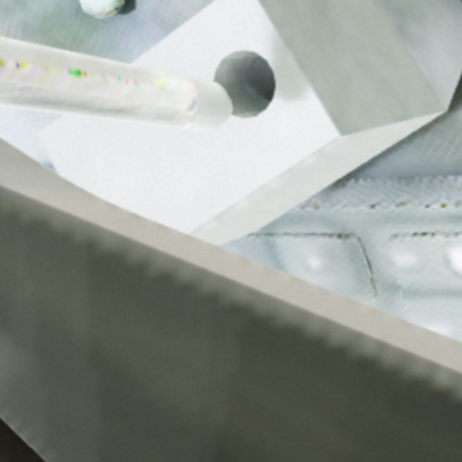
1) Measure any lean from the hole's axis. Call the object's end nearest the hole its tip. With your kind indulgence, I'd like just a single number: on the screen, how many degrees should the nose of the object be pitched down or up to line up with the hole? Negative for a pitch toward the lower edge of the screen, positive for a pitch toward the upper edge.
+7.6°
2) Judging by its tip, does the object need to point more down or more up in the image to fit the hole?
up
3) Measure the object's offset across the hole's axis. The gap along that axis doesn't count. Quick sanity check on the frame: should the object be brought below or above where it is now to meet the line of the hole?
Above
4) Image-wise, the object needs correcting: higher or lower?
Higher
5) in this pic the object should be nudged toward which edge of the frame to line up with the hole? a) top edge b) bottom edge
a
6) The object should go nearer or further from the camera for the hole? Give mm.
Further, 8.3 mm.
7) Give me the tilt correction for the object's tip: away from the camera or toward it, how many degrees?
Toward the camera, 2.6°
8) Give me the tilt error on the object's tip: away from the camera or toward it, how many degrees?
Away from the camera, 2.6°
